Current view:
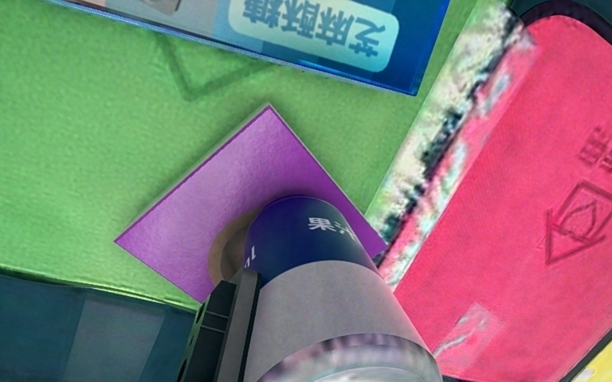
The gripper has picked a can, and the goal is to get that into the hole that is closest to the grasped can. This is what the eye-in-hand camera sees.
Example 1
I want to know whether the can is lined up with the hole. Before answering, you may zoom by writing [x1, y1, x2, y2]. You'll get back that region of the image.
[70, 2, 450, 382]
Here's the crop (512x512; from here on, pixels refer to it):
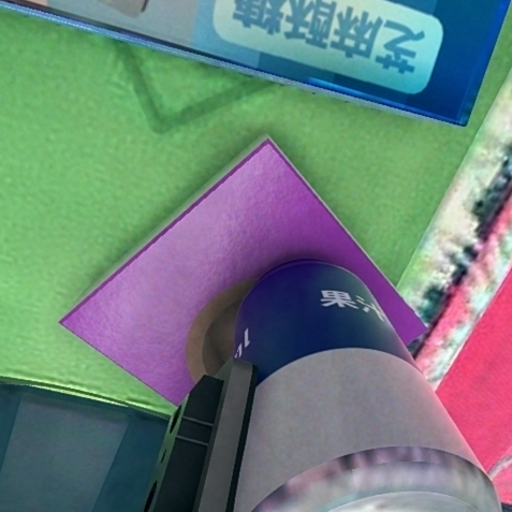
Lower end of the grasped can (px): (304, 313)
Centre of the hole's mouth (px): (272, 351)
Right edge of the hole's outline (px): (338, 338)
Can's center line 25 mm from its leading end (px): (313, 348)
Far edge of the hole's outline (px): (282, 403)
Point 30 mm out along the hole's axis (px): (277, 400)
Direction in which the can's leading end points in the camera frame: [-0.17, -0.36, 0.92]
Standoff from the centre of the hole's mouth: 2.3 mm
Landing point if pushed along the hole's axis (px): (303, 310)
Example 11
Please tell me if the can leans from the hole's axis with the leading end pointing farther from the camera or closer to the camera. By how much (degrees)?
0 degrees
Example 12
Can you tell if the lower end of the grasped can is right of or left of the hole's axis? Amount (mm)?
15.9 mm right
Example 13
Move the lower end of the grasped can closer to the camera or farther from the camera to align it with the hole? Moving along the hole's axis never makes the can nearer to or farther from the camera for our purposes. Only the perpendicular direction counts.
Farther
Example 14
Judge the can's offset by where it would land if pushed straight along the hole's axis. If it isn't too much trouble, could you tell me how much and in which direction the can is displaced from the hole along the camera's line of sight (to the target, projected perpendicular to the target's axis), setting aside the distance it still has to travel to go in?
17.4 mm toward the camera
